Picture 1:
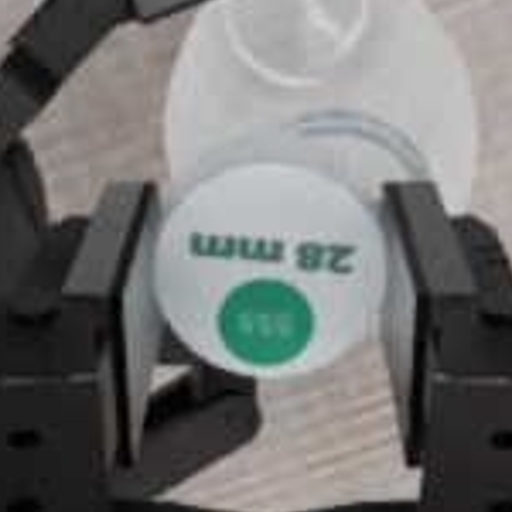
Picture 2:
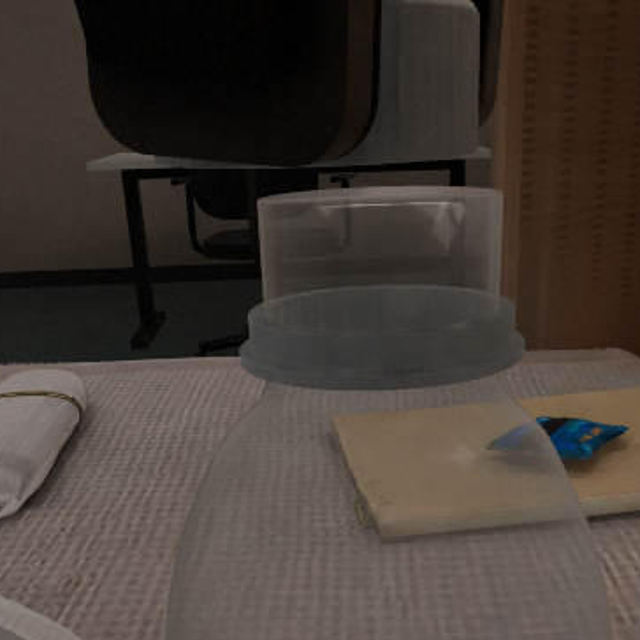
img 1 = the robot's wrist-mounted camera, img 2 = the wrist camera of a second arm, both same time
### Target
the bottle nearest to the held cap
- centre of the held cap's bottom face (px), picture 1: (270, 239)
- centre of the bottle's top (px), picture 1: (340, 246)
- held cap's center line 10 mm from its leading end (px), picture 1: (270, 263)
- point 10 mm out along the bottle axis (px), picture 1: (344, 271)
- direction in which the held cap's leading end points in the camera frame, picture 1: [0.01, -0.14, 0.99]
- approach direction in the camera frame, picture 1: [0.02, -0.14, 0.99]
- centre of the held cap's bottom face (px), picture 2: (318, 158)
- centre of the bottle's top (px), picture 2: (380, 194)
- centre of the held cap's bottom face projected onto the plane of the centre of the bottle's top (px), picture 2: (320, 203)
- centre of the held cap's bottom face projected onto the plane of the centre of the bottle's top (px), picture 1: (270, 229)
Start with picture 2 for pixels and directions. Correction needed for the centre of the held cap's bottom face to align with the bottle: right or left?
right
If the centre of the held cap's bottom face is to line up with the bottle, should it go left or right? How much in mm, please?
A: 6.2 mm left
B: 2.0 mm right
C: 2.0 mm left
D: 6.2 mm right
D
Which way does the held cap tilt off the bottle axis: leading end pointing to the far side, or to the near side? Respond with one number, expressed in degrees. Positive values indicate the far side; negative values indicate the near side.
-0.3
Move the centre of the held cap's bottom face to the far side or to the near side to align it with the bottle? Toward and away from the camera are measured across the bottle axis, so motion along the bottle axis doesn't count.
far side
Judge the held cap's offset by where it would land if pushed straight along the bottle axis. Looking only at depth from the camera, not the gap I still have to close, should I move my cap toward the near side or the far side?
Toward the far side.
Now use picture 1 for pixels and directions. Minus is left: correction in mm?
9.5 mm
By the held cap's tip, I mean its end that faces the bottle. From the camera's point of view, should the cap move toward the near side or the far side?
Toward the far side.
